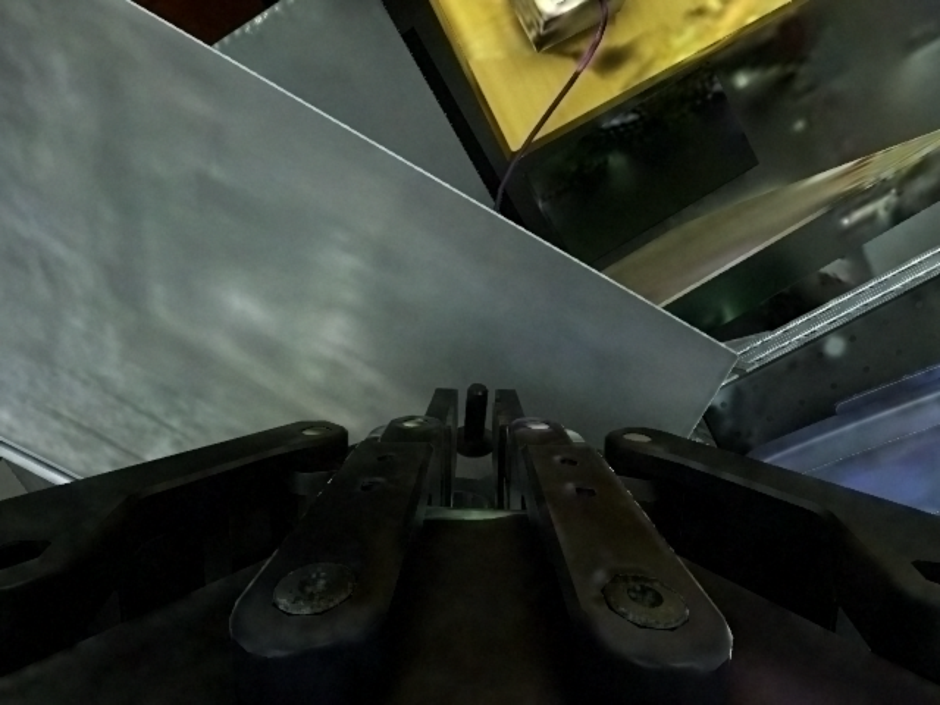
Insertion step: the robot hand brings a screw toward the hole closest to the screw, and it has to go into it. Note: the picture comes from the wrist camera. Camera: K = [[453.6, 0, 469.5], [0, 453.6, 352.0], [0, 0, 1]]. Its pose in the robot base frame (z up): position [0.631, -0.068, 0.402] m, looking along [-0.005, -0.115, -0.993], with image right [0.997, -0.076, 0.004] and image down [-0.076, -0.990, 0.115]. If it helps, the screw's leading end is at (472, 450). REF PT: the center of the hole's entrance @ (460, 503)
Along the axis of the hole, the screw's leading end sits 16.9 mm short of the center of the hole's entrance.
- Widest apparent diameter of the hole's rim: 53 px
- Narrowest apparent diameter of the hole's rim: 24 px
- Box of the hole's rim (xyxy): [434, 492, 487, 516]
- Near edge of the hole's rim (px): (459, 516)
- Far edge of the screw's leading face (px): (473, 439)
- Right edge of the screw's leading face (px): (491, 451)
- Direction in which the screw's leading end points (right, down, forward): [-0.06, 0.91, 0.41]
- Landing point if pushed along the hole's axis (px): (468, 504)
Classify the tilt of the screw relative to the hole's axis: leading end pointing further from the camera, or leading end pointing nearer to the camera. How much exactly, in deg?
Further, 18°
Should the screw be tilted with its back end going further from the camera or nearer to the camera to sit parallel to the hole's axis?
Further
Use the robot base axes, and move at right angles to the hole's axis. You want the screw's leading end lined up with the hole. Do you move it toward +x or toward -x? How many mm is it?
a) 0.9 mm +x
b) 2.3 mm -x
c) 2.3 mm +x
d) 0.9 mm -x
b
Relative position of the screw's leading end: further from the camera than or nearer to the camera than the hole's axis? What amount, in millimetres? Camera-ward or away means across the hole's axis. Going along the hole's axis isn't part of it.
Further, 0.2 mm
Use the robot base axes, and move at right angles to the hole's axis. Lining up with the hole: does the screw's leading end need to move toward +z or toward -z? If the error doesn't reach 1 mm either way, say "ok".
ok
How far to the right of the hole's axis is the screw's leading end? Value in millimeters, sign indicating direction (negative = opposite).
2.3
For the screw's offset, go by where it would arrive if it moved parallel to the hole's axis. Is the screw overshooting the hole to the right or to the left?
right
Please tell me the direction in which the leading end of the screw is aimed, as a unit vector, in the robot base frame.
[-0.13, -0.94, -0.31]
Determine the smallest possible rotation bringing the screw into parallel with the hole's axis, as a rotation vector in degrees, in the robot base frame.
[-18, 3, 0]
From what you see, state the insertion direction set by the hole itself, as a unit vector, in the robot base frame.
[-0.15, -0.99, 0.00]
